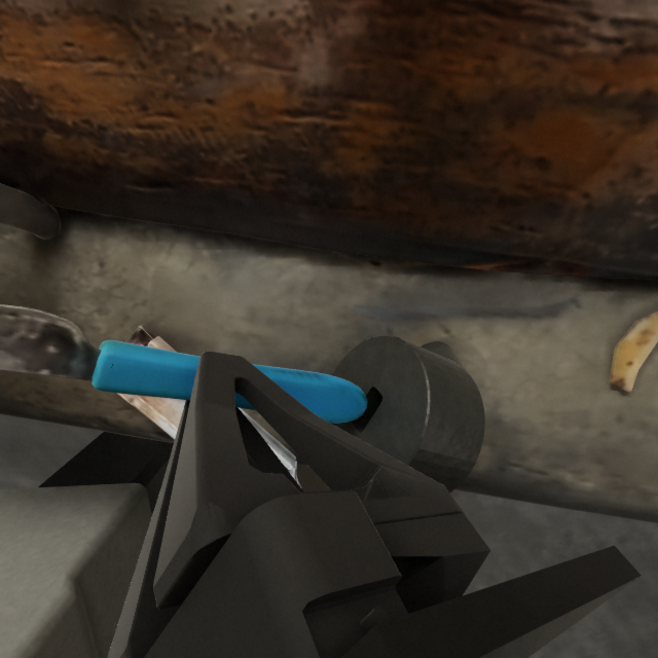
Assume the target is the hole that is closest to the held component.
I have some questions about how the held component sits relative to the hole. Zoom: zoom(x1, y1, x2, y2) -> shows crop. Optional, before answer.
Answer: zoom(260, 350, 390, 480)
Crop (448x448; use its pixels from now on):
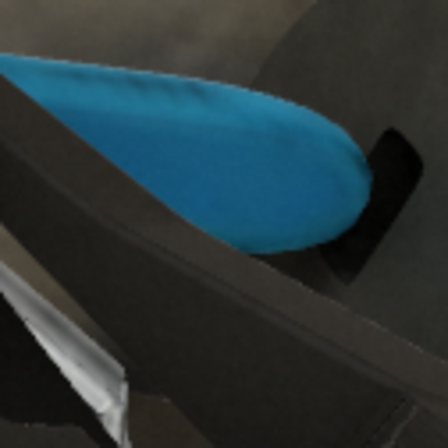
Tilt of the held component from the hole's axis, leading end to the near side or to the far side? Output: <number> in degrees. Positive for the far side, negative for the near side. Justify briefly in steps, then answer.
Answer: If it were straight, the held component would be seen about 49° from end-on
It's seen about 48° from end-on
Its back end leans 49 - 48 = 1° to the near side, so its leading end points to the far side
Final answer: +1
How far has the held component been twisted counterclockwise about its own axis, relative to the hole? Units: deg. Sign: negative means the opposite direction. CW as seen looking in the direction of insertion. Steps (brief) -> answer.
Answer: Across its leading end, its midline runs from [334, 218] to [369, 156]
Matched to the hole, that would run from [334, 218] to [369, 157]
So it's rolled about 1° counterclockwise
Final answer: +1
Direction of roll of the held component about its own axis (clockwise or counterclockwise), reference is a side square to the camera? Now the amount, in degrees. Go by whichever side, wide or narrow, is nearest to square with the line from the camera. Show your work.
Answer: Across its leading end, its midline runs from [334, 218] to [369, 156]
Square to the camera, that would run from [346, 225] to [357, 150]
So it's rolled about 30° clockwise
Final answer: clockwise, 30°
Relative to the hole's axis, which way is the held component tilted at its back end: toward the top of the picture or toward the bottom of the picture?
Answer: down
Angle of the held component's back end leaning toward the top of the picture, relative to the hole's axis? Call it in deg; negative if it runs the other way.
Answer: -6
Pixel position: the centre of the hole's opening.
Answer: [369, 205]
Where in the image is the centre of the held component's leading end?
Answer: [351, 187]
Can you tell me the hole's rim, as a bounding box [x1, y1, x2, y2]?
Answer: [318, 126, 422, 285]
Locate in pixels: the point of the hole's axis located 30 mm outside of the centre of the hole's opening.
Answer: [165, 147]
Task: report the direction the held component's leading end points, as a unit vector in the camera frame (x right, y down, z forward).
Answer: [0.78, 0.21, 0.60]
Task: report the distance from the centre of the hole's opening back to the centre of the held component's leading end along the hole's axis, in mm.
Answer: 1.8 mm
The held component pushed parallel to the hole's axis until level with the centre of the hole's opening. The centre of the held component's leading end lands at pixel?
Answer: [363, 191]
